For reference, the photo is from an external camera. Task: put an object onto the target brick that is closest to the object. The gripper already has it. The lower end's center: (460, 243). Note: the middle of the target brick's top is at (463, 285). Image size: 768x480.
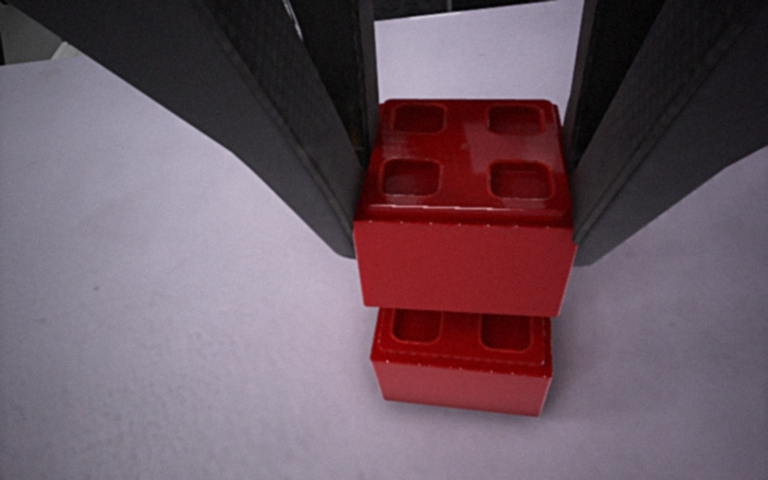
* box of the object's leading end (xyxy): [362, 186, 559, 318]
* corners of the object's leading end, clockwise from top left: (384, 186), (541, 190), (559, 318), (362, 307)
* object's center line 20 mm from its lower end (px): (465, 151)
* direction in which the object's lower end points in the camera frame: [0.06, 0.71, 0.70]
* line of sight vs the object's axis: 45°
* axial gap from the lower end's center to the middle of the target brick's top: 6.7 mm
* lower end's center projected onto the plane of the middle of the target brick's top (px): (460, 264)

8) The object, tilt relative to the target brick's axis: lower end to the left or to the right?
left

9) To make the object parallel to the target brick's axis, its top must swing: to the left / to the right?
left

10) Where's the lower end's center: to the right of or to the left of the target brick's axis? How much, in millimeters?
left, 0.5 mm

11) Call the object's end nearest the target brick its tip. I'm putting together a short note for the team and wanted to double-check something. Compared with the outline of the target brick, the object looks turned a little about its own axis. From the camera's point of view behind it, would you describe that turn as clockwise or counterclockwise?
Counterclockwise

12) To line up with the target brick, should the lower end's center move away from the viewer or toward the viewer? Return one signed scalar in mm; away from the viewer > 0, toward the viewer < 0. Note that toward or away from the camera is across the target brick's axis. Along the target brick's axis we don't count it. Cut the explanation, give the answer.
-4.7

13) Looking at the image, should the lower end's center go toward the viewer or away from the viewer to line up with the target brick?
toward

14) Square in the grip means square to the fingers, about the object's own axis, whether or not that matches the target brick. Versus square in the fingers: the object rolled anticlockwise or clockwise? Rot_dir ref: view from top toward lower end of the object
anticlockwise

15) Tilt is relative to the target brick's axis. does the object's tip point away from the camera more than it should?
no

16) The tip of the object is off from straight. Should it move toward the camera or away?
away
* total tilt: 9°
